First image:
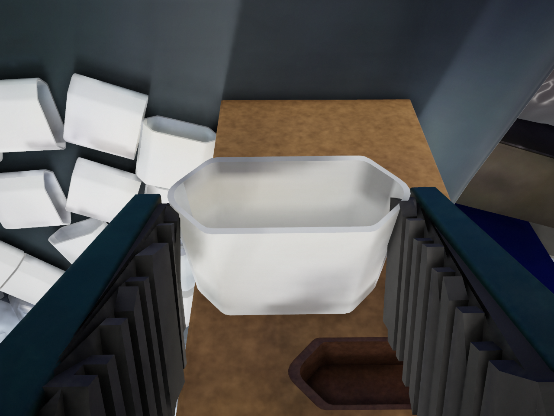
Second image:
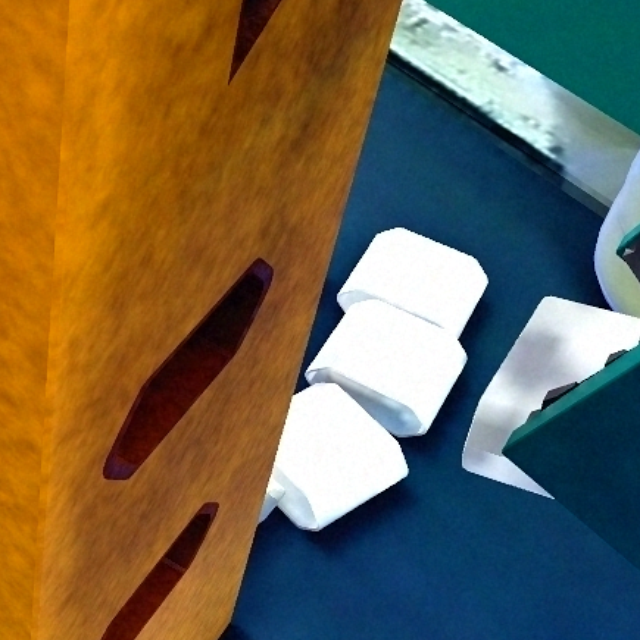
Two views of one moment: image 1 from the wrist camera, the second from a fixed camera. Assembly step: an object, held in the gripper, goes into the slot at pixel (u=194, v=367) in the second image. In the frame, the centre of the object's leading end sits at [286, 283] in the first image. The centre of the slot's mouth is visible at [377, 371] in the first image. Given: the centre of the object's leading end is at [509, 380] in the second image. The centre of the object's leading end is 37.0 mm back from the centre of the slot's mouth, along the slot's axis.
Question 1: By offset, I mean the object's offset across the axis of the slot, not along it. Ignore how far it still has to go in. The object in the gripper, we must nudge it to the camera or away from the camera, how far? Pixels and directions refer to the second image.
To the camera, 14.8 mm.
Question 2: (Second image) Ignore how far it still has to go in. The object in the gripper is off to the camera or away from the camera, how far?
Away from the camera, 14.8 mm.
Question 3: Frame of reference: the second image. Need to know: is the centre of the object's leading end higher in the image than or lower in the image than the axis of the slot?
Higher
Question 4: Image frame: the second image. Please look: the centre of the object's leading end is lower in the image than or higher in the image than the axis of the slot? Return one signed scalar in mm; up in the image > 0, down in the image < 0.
18.3
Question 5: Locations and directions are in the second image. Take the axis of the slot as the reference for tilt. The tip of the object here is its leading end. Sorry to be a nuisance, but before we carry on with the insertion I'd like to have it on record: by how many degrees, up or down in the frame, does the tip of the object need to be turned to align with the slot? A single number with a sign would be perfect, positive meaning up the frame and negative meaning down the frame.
+10°
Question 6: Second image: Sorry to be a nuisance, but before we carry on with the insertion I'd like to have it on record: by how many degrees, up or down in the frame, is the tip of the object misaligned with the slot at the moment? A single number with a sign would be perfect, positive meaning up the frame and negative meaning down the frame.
-10°
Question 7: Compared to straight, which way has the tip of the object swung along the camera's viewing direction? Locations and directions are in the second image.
Away from the camera
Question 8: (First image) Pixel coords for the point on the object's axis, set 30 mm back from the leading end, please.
[288, 197]
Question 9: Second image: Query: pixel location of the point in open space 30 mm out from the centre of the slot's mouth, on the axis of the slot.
[389, 471]
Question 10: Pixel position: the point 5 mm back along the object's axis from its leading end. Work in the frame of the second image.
[544, 390]
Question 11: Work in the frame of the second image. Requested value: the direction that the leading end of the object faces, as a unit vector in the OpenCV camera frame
[-0.83, -0.27, 0.48]
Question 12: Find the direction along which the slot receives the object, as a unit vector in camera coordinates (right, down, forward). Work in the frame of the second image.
[-0.83, -0.46, 0.31]
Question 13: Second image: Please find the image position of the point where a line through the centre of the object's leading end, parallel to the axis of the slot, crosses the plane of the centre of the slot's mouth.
[277, 265]
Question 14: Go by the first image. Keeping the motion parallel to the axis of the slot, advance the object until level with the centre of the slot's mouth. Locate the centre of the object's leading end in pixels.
[284, 378]
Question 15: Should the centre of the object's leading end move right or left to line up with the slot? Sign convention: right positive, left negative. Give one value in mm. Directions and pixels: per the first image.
22.6
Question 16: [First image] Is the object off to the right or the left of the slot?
It's off to the left.
